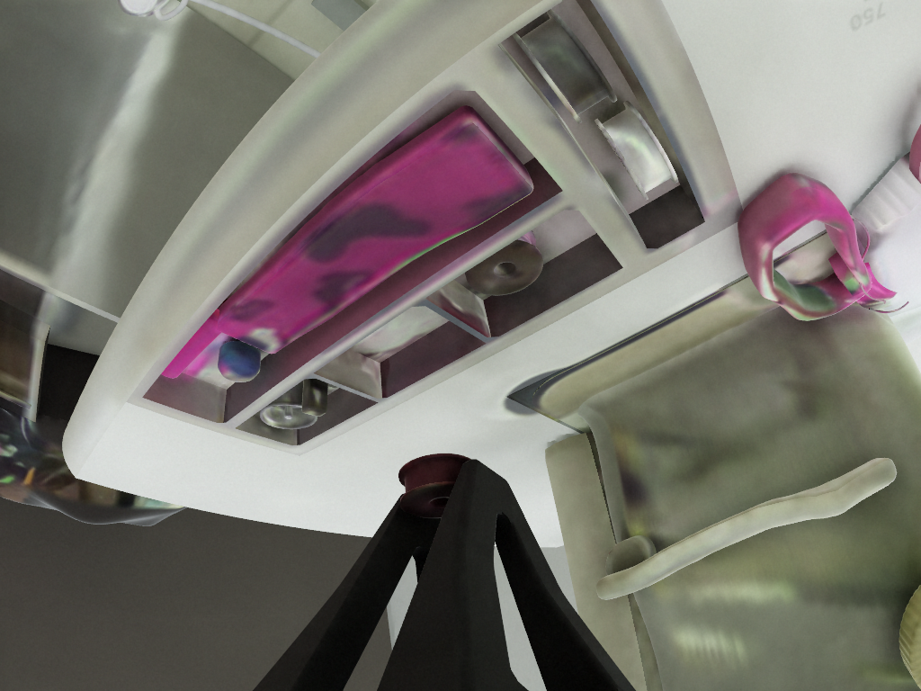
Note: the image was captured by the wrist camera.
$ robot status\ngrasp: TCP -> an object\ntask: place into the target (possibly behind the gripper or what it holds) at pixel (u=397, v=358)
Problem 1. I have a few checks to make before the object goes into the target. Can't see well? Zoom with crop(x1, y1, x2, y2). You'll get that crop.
crop(160, 200, 540, 580)
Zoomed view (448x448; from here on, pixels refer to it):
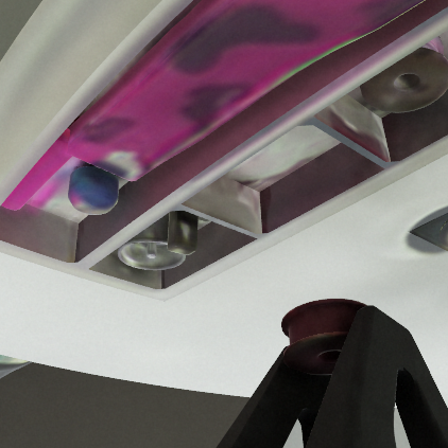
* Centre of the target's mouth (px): [280, 187]
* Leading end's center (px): [328, 321]
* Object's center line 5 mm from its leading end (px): [330, 342]
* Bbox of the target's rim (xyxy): [180, 120, 385, 236]
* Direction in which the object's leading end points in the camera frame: [-0.12, -0.73, 0.67]
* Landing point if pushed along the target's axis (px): [310, 183]
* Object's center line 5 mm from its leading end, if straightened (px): [331, 343]
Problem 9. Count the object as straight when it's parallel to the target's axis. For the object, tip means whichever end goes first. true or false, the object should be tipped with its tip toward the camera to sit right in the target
true
